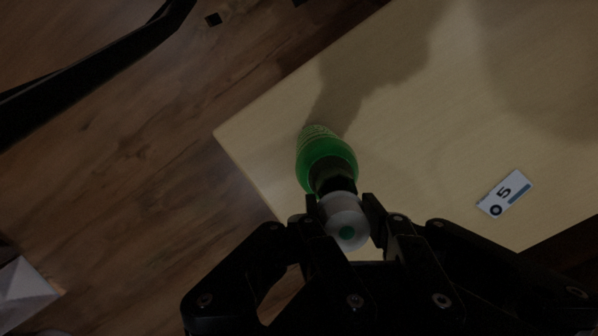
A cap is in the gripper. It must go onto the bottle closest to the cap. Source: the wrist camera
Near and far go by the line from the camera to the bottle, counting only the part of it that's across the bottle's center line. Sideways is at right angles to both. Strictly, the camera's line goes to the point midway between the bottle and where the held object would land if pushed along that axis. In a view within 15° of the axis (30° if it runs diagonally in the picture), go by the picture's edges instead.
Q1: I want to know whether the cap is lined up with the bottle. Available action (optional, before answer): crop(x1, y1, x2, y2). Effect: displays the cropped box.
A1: crop(270, 140, 400, 270)
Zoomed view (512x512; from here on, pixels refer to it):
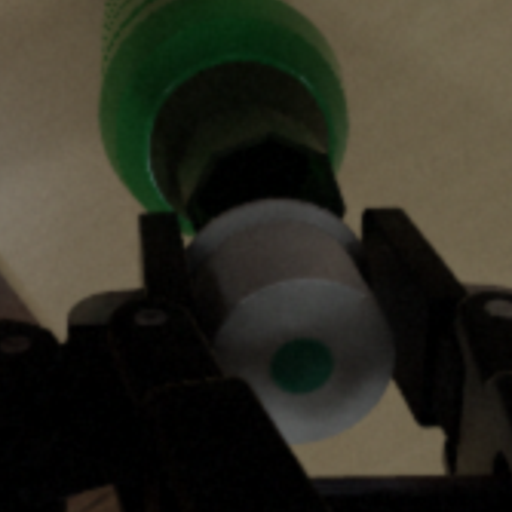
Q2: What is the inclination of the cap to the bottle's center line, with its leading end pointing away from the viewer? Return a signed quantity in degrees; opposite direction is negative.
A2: -4
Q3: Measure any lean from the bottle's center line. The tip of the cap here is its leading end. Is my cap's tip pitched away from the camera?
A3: No.
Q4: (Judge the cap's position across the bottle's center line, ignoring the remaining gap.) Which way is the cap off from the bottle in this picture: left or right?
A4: left
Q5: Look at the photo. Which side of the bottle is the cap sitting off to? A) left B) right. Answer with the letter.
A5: A
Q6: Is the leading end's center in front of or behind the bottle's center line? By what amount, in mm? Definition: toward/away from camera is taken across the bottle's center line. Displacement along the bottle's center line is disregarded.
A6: behind, 12.3 mm
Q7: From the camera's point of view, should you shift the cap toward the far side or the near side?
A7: The near side
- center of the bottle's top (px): (265, 208)
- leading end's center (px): (270, 289)
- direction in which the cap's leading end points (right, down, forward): [-0.05, -0.32, 0.95]
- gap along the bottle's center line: 5.6 mm
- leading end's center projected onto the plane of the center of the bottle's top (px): (264, 275)
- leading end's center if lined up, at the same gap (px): (271, 220)
